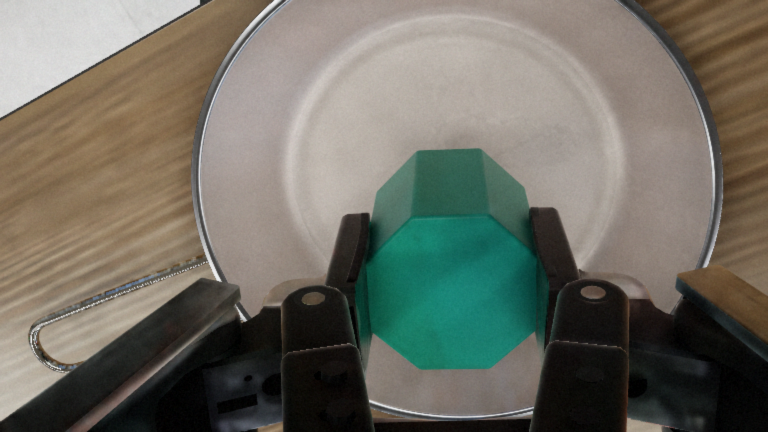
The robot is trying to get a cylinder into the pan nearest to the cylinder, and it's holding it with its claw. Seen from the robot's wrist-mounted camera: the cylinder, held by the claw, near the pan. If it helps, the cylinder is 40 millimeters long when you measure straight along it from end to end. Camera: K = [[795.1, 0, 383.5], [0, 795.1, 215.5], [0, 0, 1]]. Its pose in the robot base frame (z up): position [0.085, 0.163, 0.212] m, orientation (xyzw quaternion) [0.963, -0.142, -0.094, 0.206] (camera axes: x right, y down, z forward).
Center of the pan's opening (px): [446, 212]
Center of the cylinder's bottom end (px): [450, 217]
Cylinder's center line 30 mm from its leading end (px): [452, 274]
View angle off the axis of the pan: 25.0°
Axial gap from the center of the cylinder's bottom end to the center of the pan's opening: 4.1 mm
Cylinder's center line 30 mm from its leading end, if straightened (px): [444, 275]
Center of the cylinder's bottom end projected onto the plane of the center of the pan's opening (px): [451, 210]
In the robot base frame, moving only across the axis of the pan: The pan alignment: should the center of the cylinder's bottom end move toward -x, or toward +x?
-x
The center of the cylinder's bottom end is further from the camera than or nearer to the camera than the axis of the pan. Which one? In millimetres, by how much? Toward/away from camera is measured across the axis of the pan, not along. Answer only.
Nearer, 0.6 mm
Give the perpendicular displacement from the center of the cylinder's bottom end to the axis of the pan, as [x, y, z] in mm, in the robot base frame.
[-1.4, -0.1, 0.0]
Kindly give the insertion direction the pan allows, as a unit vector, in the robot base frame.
[0.00, 0.00, -1.00]
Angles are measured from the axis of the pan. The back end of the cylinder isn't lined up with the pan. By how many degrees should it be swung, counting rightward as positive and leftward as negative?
-3.2°
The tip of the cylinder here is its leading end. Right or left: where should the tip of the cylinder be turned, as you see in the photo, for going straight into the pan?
right
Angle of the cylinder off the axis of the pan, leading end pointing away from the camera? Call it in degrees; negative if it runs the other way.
0.9
